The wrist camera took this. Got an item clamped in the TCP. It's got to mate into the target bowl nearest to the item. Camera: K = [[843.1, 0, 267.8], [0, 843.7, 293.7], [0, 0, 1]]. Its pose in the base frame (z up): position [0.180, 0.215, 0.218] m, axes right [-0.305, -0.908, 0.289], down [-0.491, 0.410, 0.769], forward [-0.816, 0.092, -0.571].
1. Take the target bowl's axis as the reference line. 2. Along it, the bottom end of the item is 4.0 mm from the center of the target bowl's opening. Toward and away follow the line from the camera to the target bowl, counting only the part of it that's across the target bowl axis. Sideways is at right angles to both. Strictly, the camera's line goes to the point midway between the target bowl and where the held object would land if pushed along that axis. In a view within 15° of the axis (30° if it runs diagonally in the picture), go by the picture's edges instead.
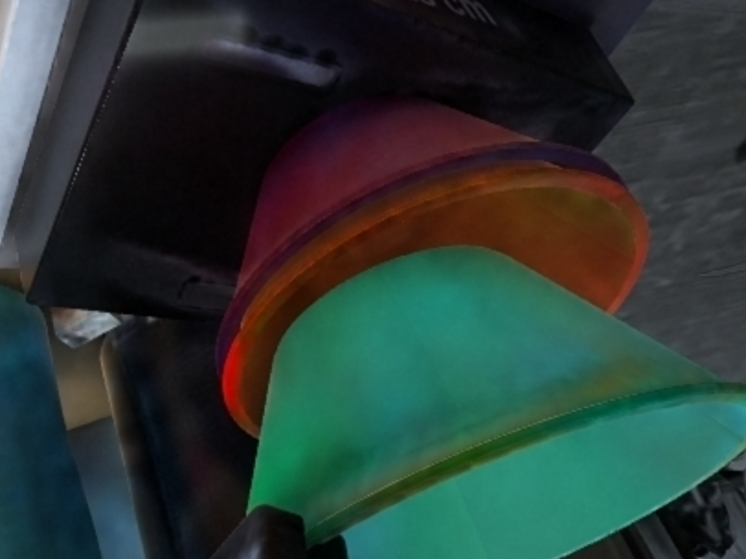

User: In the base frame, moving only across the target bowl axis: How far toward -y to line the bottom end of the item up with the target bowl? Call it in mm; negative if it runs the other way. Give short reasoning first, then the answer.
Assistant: Move to the right ≈ 8.7 mm, along [0.06, -1.00, 0.00]
Move further from the camera ≈ 24.4 mm, along [-1.00, -0.06, 0.00]
y: 8.7 × -1.0 + 24.4 × -0.06 = -10.2 mm
So: +10.2

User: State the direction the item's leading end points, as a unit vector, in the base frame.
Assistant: [0.07, -0.01, -1.00]

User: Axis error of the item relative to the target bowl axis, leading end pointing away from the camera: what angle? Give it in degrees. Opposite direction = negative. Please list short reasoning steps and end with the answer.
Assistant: If it were straight, the item would be seen about 60° from end-on
It's seen about 64° from end-on
Its back end leans 64 - 60 = 4° further from the camera, so its leading end points nearer to the camera
So: -4

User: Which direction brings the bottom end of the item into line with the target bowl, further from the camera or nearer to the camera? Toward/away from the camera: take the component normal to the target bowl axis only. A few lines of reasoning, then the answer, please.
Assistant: Leading end at (393, 322), target bowl at (438, 336)
Gap along the axis ≈ 4.0 mm
Pushed straight in, it lands at (387, 309)
Its miss has a component of 45.7 px nearer to the camera
Scale that way ≈ 1.88 px/mm
Offset = 45.7 / 1.88 = 24.3 mm
So: further

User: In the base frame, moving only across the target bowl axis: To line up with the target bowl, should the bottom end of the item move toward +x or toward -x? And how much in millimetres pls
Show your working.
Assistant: Move to the right ≈ 8.7 mm, along [0.06, -1.00, 0.00]
Move further from the camera ≈ 24.4 mm, along [-1.00, -0.06, 0.00]
x: 8.7 × 0.06 + 24.4 × -1.0 = -23.9 mm
So: -x, 23.9 mm

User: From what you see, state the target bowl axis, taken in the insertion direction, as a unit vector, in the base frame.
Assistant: [0.00, 0.00, -1.00]
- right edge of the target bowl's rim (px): (634, 244)
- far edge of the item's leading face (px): (417, 366)
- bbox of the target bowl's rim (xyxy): [241, 185, 633, 443]
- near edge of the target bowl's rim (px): (388, 226)
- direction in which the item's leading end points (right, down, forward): [-0.30, -0.80, 0.52]
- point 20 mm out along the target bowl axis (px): (469, 398)
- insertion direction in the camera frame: [-0.29, -0.77, 0.57]
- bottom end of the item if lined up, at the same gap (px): (444, 348)
